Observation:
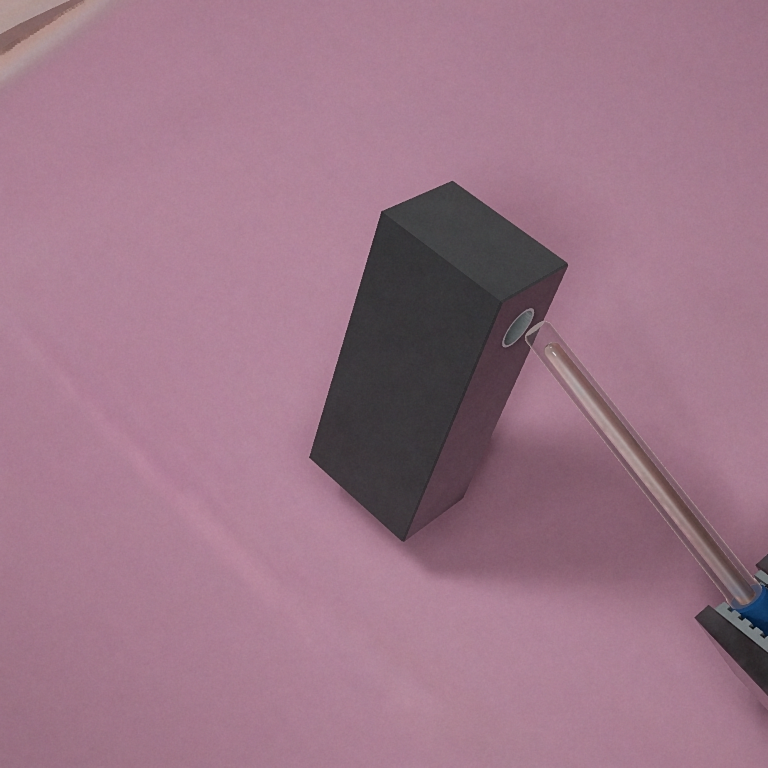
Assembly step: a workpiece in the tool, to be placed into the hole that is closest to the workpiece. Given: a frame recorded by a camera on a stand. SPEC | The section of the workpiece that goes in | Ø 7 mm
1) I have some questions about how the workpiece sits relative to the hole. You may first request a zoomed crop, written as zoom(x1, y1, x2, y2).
zoom(460, 240, 640, 420)
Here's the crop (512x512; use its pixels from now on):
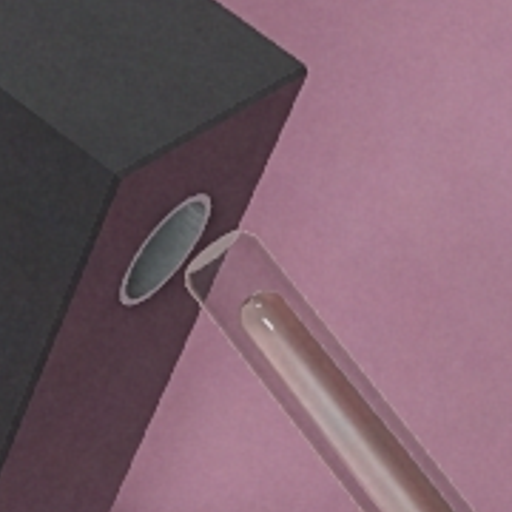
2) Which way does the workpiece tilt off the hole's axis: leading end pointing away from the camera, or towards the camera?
towards
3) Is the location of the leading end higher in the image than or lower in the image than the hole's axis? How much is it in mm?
higher, 2.2 mm
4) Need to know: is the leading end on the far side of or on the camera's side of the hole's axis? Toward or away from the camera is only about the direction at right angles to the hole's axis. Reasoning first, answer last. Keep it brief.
Leading end at (213, 251), hole at (165, 250)
Gap along the axis ≈ 5.3 mm
Pushed straight in, it lands at (162, 212)
Its miss has a component of 25.2 px towards the camera
Scale that way ≈ 3.92 px/mm
Offset = 25.2 / 3.92 = 6.4 mm
Answer: camera's side
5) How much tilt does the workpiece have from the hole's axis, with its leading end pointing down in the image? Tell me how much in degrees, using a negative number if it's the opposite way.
-14
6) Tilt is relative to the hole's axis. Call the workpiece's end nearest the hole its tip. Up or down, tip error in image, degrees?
Up 14°
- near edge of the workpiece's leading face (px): (215, 260)
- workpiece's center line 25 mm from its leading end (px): (400, 489)
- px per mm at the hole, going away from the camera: 3.8
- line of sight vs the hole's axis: 72°
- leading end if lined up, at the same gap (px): (215, 287)
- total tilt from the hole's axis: 33°
